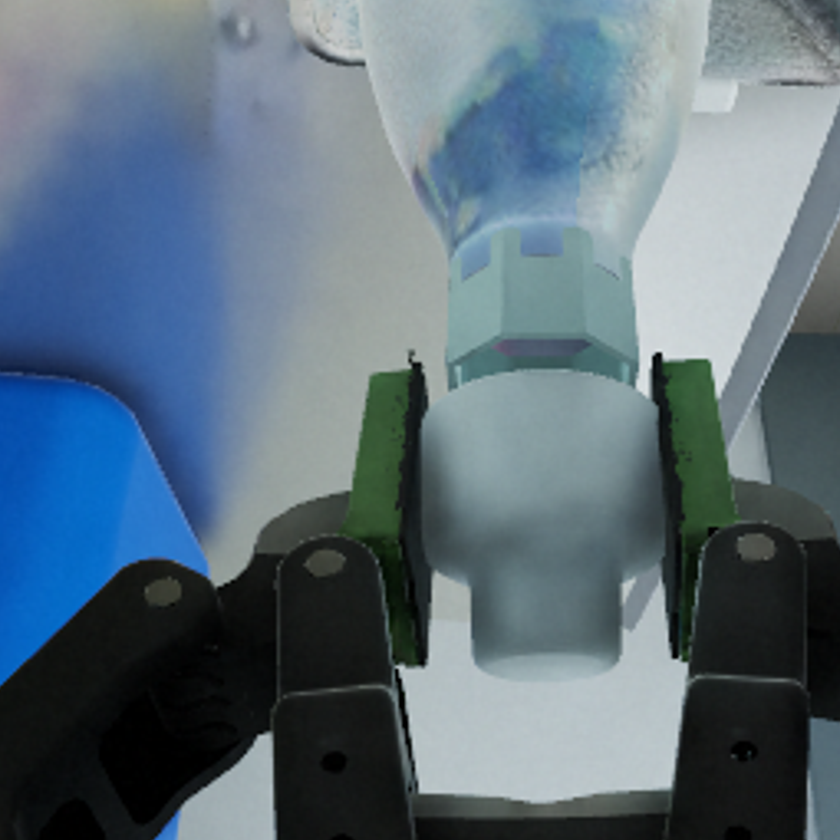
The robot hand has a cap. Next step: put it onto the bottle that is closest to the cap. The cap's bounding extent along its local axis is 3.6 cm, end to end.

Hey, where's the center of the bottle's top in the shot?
[542, 386]

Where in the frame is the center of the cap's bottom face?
[542, 425]

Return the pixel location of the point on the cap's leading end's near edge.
[540, 364]

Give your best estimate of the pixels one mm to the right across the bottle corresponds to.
6.9

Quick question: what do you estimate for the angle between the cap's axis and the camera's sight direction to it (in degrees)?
63°

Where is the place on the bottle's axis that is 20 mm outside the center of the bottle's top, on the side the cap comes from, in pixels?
[544, 510]

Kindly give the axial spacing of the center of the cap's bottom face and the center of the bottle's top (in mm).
5.4 mm

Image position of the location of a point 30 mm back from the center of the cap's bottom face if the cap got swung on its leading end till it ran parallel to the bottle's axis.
[546, 622]

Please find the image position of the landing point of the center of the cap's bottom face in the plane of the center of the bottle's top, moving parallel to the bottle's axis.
[541, 393]

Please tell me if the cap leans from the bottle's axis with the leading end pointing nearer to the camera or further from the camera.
Nearer

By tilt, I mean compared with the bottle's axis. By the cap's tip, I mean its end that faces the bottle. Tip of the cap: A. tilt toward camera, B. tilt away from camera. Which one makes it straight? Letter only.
B

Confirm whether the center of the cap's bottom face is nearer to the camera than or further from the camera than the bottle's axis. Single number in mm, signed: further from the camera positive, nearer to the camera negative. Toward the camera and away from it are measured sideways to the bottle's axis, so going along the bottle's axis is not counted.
2.0

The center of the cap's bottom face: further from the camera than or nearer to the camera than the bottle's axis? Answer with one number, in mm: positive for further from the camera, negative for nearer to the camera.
2.0
